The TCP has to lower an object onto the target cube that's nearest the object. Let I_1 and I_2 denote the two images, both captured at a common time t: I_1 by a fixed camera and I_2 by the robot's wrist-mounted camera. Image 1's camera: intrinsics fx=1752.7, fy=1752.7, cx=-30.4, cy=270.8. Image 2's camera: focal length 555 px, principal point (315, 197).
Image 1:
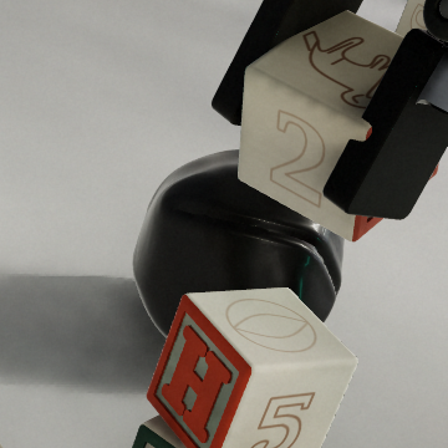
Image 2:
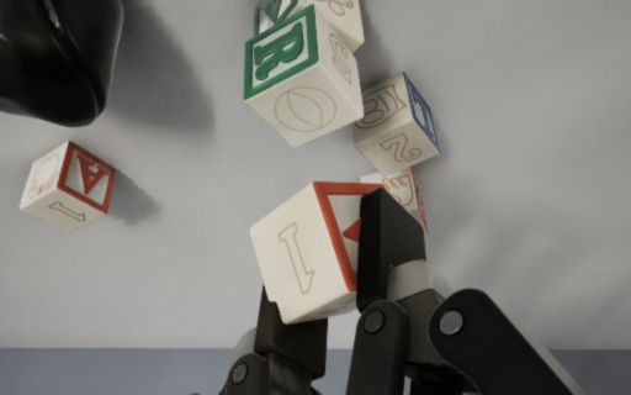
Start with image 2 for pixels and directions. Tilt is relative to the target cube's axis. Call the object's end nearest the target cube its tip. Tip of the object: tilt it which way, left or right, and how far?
14° to the right

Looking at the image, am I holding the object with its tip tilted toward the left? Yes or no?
Yes

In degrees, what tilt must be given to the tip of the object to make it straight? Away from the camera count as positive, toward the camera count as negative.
+16°

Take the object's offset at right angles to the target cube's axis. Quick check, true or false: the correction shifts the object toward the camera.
False

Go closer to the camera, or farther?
Farther.

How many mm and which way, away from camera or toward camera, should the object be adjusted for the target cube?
1 mm away from the camera.

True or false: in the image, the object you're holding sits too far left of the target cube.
False
